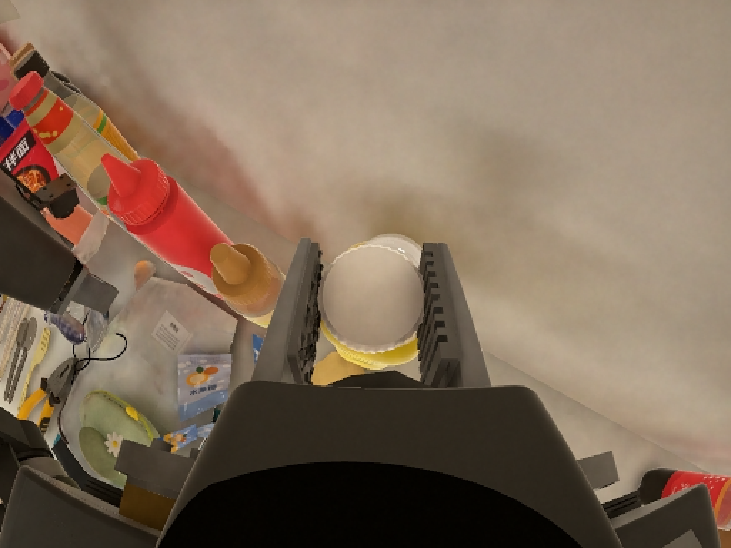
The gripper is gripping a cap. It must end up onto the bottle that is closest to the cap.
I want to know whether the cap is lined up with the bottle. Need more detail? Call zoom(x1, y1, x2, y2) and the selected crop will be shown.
zoom(220, 190, 480, 450)
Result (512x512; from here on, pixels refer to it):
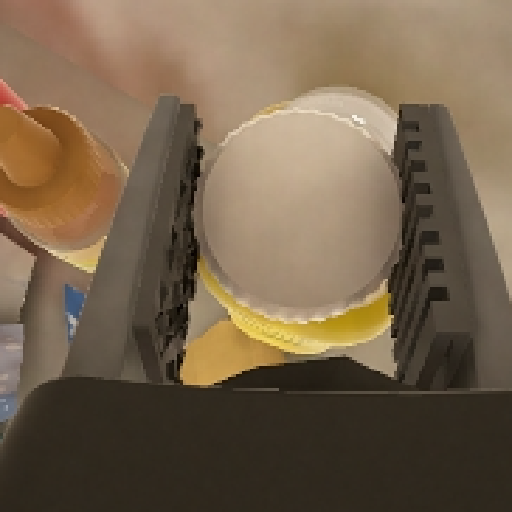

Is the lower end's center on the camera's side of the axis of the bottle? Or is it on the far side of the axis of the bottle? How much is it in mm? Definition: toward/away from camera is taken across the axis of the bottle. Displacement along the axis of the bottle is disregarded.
camera's side, 15.7 mm

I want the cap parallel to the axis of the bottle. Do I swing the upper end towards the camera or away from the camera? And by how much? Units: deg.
away, 2°

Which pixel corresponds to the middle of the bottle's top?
[340, 152]

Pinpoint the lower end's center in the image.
[297, 227]

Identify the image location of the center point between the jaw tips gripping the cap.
[300, 160]

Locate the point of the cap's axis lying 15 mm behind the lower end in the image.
[301, 208]

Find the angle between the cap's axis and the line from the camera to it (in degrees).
10°

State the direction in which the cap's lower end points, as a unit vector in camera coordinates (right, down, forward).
[-0.02, 0.27, 0.96]

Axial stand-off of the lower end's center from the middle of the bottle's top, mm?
4.4 mm

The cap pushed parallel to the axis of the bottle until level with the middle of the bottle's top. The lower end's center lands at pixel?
[296, 233]

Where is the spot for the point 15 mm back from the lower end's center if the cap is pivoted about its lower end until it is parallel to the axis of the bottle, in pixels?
[303, 204]
